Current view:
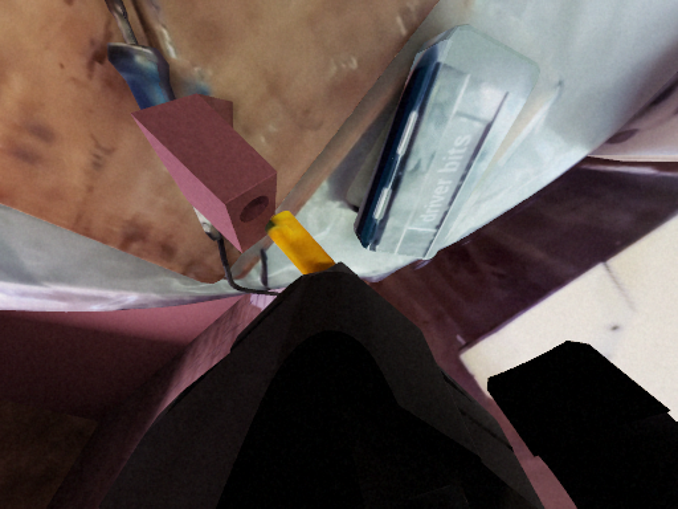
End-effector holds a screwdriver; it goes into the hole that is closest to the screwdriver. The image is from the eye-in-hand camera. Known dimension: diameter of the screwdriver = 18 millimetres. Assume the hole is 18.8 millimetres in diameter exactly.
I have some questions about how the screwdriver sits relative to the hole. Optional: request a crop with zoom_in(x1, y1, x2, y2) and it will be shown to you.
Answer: zoom_in(220, 170, 360, 310)
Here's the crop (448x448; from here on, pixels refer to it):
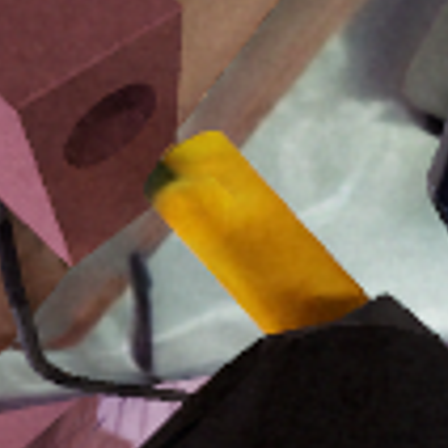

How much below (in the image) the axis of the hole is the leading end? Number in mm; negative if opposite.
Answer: -4.1

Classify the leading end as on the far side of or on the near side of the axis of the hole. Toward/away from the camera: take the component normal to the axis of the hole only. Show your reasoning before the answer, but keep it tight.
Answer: Leading end at x=167, y=146, hole at x=112, y=126
Gap along the axis ≈ 5.9 mm
Pushed straight in, it lands at x=144, y=123
Its miss has a component of 19.8 px to the far side
Scale that way ≈ 2.51 px/mm
Offset = 19.8 / 2.51 = 7.9 mm
=> Far side

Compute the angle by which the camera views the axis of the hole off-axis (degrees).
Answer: 66
